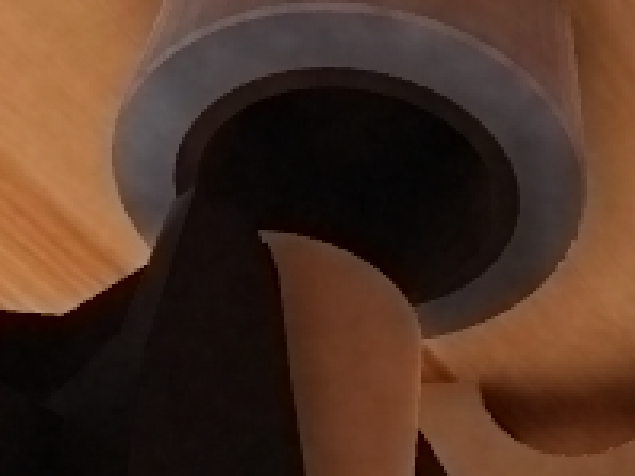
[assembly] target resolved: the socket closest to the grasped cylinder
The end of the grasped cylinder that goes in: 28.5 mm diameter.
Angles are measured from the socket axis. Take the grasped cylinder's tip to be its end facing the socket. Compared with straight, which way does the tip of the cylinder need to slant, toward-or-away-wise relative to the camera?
Toward the camera
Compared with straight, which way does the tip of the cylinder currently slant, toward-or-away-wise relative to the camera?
Away from the camera
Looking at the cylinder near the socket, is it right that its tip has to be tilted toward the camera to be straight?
Yes
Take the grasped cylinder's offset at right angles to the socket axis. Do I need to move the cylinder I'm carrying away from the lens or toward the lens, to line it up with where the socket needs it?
I need to move it toward the lens.
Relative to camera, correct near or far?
Near
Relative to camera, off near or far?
Far
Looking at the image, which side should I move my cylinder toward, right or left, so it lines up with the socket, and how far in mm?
Right, 4.2 mm
